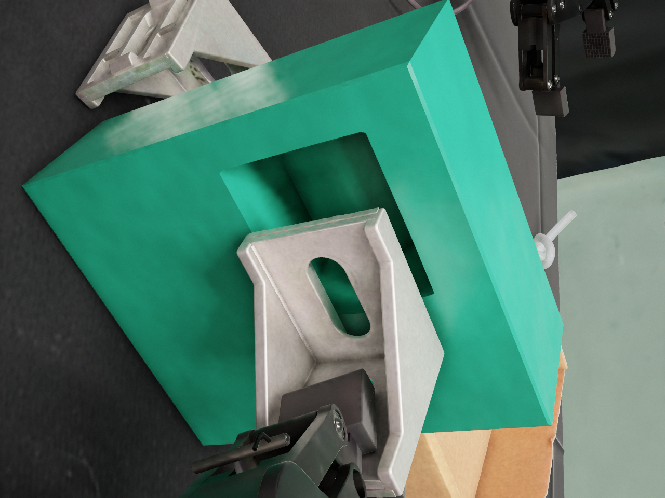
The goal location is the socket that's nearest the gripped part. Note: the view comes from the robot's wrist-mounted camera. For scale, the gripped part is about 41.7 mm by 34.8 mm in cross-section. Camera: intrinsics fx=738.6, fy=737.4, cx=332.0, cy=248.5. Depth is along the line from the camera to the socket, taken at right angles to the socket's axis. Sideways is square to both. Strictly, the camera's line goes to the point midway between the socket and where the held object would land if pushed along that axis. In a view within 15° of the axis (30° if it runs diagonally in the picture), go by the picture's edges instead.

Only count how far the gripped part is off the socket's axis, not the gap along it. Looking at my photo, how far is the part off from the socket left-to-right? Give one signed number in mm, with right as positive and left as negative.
+9.7 mm
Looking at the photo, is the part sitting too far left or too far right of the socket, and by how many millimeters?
Too far right, 9.7 mm
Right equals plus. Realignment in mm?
-9.7 mm
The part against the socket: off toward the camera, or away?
away
